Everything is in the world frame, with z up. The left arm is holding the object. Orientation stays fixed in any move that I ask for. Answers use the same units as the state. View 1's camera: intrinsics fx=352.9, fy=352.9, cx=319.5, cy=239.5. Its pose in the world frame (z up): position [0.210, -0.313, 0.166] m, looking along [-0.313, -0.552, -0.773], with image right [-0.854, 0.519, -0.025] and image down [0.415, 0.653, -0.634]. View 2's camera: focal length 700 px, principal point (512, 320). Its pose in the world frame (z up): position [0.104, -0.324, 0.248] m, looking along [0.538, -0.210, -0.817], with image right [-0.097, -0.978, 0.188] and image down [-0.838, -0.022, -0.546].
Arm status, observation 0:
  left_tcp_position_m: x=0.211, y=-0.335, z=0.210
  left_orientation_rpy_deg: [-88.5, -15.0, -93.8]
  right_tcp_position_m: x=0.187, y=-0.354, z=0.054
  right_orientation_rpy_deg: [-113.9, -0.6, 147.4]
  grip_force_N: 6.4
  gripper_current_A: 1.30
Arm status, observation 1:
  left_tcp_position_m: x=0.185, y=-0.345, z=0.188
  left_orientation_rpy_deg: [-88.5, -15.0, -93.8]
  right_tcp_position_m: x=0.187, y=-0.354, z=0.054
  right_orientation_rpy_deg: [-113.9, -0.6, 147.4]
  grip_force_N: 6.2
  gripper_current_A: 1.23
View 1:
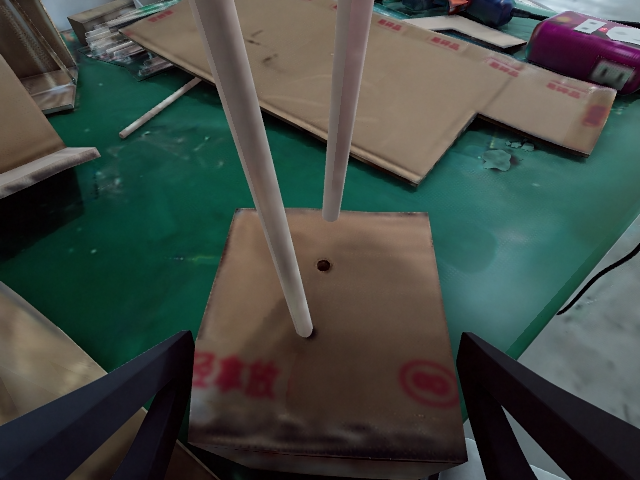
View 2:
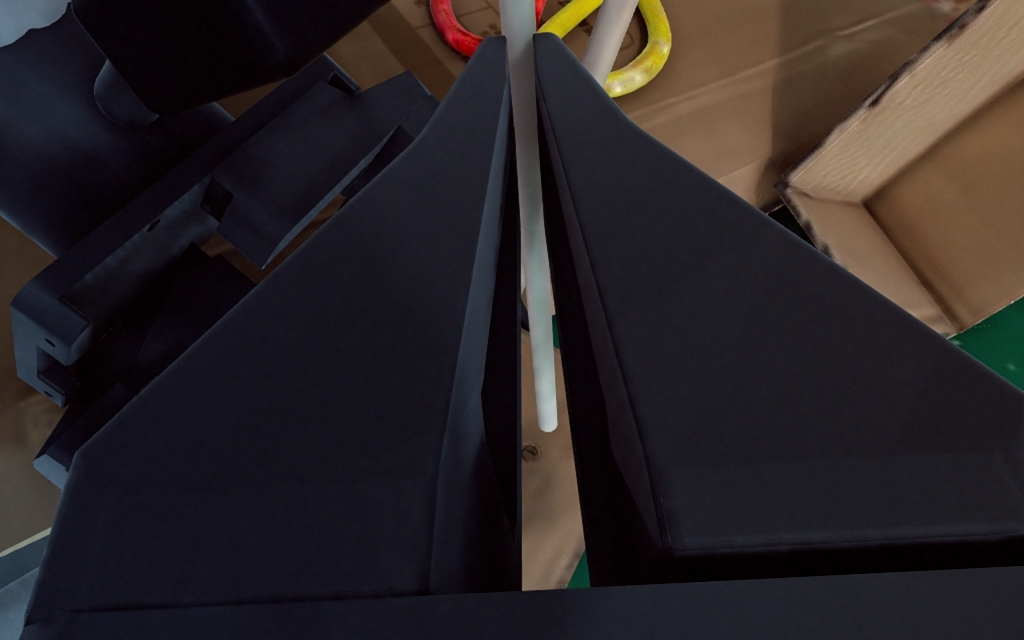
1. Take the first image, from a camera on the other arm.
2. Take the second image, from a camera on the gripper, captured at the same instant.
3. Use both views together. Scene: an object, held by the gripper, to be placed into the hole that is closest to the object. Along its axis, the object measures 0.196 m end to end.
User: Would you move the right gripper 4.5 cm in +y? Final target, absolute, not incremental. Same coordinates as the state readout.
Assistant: x=0.187, y=-0.309, z=0.054
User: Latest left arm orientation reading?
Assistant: [-88.5, -15.0, -93.8]
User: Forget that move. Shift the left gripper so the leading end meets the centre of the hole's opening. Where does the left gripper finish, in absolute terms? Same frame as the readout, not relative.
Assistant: x=0.187, y=-0.346, z=0.165
